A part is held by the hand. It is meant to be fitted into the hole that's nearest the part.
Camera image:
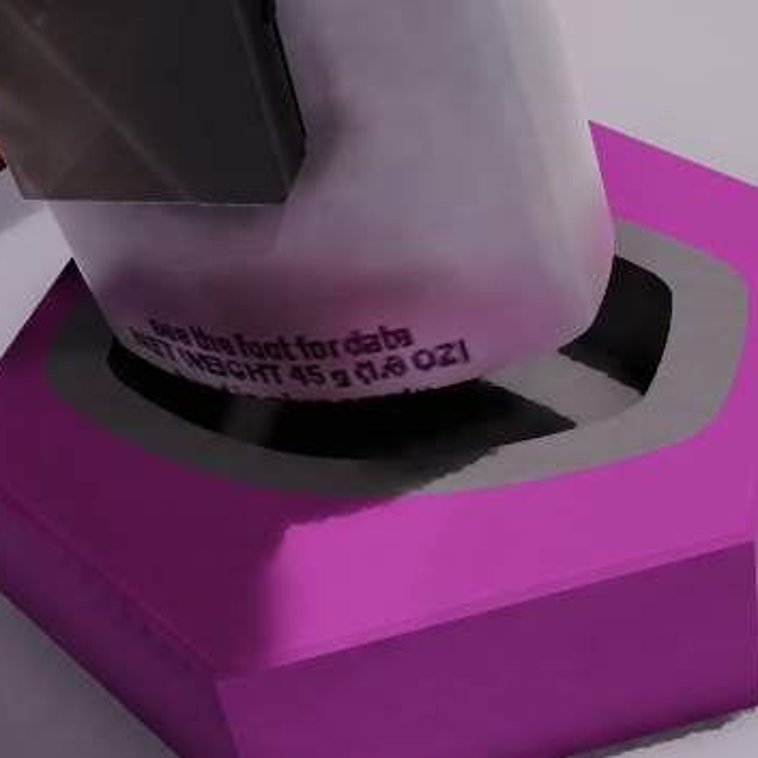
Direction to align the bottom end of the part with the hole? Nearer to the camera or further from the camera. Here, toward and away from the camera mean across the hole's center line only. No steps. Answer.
further
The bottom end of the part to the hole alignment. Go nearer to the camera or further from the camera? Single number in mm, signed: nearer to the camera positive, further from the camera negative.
-1.2
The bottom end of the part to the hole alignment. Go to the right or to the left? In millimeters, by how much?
1.6 mm right
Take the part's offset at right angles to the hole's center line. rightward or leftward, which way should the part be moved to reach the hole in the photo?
rightward
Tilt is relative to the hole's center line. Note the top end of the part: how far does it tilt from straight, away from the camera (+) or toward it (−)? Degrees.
-4.9°
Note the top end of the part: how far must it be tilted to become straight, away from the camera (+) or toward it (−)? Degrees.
4.9°
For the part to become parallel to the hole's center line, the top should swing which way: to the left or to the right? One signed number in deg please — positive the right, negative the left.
7.2
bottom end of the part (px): (355, 279)
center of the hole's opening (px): (382, 325)
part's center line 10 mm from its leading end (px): (322, 197)
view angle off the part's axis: 49.4 degrees
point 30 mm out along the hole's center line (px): (324, 42)
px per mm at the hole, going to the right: 10.8
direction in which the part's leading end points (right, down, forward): [0.31, 0.68, 0.66]
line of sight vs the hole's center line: 52.3 degrees
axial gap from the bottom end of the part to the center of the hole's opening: 6.6 mm
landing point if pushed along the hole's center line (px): (367, 336)
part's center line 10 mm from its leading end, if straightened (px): (335, 187)
